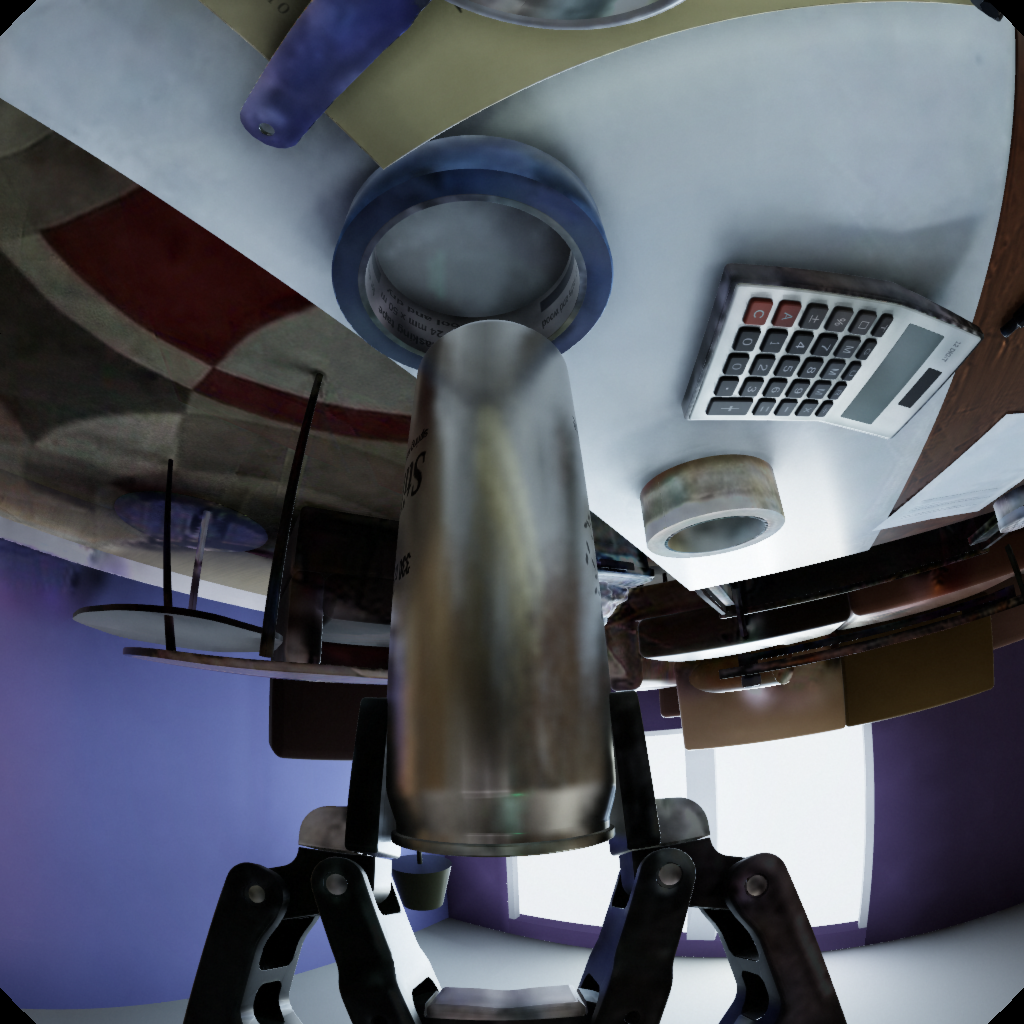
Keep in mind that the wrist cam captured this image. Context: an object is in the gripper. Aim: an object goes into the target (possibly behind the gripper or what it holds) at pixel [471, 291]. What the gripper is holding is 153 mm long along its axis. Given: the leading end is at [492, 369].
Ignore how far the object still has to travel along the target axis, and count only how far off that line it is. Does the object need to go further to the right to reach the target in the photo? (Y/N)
N

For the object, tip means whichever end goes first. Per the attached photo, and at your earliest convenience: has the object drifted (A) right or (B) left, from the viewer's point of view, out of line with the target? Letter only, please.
A

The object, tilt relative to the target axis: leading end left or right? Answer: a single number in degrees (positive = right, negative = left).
1

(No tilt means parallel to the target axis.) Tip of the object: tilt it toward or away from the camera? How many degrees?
Toward, 9°

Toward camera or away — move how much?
32.0 mm toward the camera.

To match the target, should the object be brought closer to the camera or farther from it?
Closer
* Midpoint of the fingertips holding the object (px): [499, 700]
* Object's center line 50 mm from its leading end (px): [494, 477]
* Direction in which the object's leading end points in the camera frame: [-0.03, -0.85, 0.53]
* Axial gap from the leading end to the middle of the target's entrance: 8.9 mm
